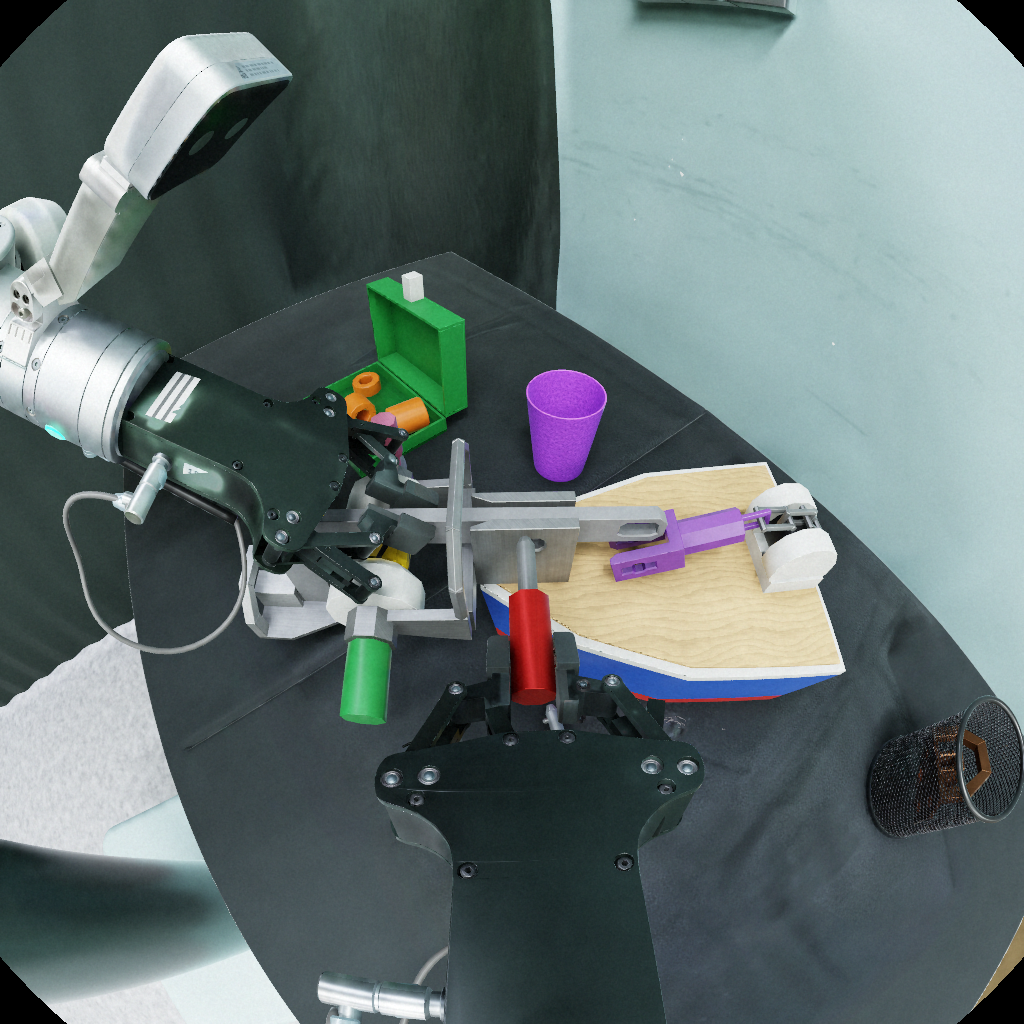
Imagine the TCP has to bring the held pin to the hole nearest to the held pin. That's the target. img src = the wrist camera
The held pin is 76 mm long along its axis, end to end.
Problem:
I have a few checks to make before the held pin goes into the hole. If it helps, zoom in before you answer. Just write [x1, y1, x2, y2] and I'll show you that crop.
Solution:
[460, 500, 560, 600]
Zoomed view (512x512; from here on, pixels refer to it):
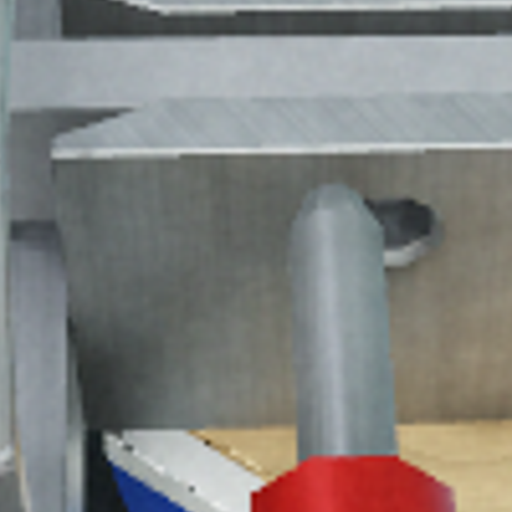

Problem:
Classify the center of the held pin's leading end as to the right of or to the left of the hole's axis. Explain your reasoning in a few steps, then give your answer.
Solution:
Leading end at (332, 197), hole at (385, 230)
Gap along the axis ≈ 3.0 mm
Pushed straight in, it lands at (330, 169)
Its miss has a component of 50.9 px to the left
Scale that way ≈ 11.02 px/mm
Offset = 50.9 / 11.02 = 4.6 mm
So: left

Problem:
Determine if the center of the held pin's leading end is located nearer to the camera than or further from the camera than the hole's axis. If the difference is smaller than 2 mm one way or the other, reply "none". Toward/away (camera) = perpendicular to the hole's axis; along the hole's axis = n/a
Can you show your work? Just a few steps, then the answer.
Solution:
Leading end at (332, 197), hole at (385, 230)
Gap along the axis ≈ 3.0 mm
Pushed straight in, it lands at (330, 169)
Its miss has a component of 64.3 px nearer to the camera
Scale that way ≈ 6.11 px/mm
Offset = 64.3 / 6.11 = 10.5 mm
So: nearer

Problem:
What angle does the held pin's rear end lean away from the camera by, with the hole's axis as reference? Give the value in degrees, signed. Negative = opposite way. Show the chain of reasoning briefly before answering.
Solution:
If it were straight, the held pin would be seen about 56° from end-on
It's seen about 49° from end-on
Its rear end leans 56 - 49 = 7° nearer to the camera, so its leading end points further from the camera
So: -7

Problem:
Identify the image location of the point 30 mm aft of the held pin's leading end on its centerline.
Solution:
(348, 477)

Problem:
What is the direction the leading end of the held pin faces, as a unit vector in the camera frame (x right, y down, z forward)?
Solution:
[-0.03, -0.71, 0.70]

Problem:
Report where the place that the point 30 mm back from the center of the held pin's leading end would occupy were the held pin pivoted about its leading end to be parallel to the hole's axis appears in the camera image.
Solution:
(345, 501)
